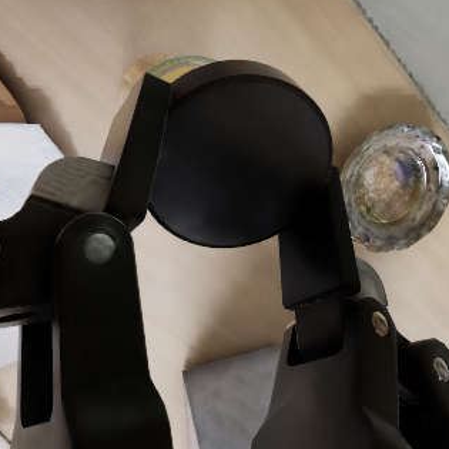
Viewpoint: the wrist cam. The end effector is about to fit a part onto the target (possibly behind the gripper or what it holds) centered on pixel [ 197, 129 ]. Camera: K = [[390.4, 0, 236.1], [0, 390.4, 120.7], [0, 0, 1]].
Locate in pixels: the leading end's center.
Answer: x=231, y=148
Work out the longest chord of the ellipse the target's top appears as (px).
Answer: 138 px
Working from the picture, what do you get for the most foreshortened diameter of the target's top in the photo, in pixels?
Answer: 130 px
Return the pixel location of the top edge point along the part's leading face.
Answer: x=235, y=59
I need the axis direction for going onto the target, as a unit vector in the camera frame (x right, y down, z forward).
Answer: [-0.30, -0.18, 0.94]
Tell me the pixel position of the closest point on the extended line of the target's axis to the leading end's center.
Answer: x=216, y=147
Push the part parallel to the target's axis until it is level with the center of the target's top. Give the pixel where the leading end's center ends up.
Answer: x=209, y=130
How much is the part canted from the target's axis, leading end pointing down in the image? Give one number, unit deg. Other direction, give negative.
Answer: -13.6
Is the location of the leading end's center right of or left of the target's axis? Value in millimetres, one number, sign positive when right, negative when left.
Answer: 4.1
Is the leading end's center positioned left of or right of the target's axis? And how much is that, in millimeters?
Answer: Right, 4.1 mm
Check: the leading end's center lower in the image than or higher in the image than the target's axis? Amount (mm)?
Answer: Lower, 0.6 mm
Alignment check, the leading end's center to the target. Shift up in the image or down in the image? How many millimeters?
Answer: Up, 0.6 mm
